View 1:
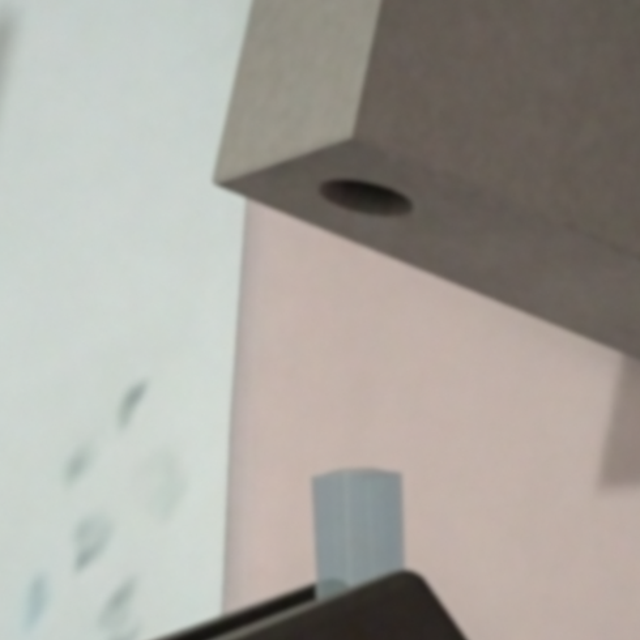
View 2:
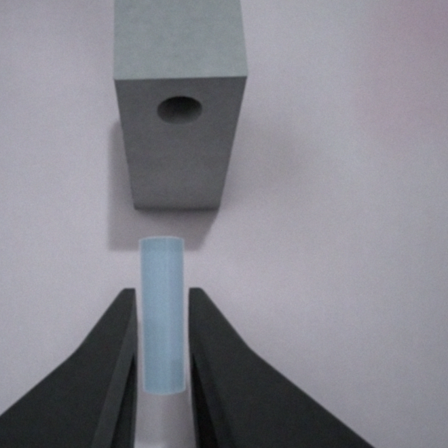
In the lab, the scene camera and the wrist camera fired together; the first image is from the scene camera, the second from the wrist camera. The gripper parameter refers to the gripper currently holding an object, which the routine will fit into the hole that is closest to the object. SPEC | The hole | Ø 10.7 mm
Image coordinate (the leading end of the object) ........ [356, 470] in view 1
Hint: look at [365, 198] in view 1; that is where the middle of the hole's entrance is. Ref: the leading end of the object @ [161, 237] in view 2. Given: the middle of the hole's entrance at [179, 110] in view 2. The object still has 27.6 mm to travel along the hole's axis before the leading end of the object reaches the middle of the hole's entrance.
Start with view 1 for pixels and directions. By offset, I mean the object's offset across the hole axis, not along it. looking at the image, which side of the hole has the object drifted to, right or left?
right
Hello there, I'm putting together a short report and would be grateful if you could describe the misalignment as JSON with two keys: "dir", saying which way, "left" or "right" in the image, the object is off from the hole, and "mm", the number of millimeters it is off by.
{"dir": "right", "mm": 5.1}
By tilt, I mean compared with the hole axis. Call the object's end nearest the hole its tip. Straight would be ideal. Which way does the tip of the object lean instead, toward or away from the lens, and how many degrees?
Toward the lens, 9°
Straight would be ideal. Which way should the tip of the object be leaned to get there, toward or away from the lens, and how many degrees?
Away from the lens, 9°
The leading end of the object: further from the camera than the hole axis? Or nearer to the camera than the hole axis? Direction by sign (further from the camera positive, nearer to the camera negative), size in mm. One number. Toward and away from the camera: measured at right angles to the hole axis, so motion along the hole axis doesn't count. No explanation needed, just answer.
8.9
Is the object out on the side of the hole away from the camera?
Yes
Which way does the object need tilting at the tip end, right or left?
Right
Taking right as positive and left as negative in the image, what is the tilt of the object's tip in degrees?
-14°
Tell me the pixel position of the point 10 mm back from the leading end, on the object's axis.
[360, 563]
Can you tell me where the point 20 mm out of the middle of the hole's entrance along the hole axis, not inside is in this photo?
[328, 372]
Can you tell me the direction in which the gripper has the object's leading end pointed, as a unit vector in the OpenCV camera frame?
[-0.04, -0.99, 0.09]
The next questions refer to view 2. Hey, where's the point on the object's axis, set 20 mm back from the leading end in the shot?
[163, 327]
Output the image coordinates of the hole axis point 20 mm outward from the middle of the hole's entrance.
[183, 188]
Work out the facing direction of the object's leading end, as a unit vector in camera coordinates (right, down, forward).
[-0.02, -1.00, 0.09]
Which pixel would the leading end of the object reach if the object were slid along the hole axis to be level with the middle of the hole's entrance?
[158, 133]
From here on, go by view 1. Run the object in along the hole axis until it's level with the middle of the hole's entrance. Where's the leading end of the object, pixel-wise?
[406, 233]
